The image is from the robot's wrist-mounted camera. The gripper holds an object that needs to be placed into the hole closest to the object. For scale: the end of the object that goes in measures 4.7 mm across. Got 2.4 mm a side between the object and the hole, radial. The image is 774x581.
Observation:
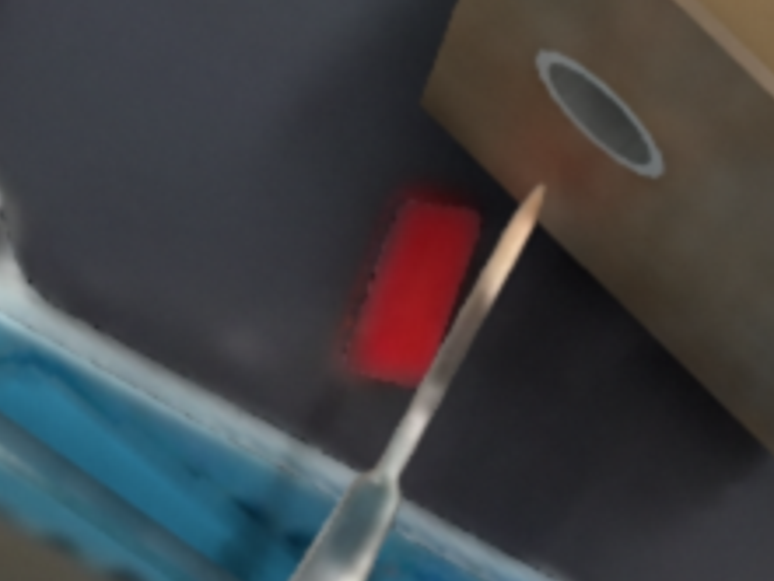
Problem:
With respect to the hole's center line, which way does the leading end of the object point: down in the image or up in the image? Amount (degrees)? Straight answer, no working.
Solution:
up, 19.5 deg
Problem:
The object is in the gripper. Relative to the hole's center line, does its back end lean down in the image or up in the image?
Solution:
down
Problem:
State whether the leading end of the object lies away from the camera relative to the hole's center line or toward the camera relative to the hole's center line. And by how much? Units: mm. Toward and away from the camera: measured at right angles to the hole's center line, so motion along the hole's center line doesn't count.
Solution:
away, 8 mm
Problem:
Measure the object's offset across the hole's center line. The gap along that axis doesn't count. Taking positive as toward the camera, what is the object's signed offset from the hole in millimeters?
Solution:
-8 mm
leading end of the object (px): (543, 184)
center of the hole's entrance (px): (598, 114)
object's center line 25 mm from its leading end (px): (377, 492)
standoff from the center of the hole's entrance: 4 mm
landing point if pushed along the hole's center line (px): (586, 144)
